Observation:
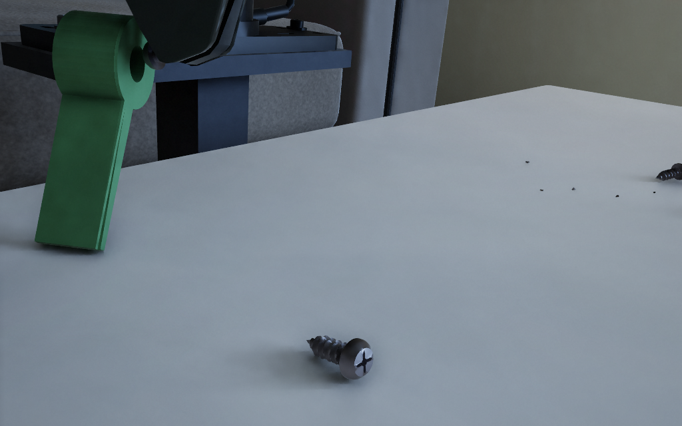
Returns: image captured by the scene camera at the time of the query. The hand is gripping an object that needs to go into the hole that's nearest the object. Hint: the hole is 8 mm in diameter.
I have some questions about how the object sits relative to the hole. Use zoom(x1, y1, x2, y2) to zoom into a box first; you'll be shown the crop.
zoom(90, 0, 200, 110)
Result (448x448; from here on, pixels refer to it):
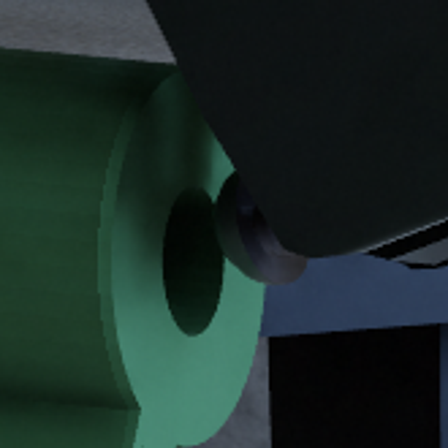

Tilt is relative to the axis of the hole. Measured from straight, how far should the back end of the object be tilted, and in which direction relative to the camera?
14.5°, away from the camera

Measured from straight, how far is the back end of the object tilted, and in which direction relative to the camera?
14.5°, toward the camera

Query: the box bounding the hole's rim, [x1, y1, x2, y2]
[162, 185, 224, 336]

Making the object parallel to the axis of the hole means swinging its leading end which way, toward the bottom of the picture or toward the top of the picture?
Up

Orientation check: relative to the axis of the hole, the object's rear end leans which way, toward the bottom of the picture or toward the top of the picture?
Up

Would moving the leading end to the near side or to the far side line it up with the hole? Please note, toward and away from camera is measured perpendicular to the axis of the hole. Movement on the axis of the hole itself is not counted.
Far side

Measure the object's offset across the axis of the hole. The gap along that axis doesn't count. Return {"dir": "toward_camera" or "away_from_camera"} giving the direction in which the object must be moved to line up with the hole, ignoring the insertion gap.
{"dir": "away_from_camera"}

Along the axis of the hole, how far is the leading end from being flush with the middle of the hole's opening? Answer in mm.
3 mm

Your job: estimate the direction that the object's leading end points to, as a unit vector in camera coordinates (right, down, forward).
[-0.94, 0.05, 0.35]

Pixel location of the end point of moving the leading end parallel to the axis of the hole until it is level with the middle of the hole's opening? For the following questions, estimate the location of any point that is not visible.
(179, 223)

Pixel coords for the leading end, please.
(238, 229)

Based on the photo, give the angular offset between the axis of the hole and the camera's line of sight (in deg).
66.6
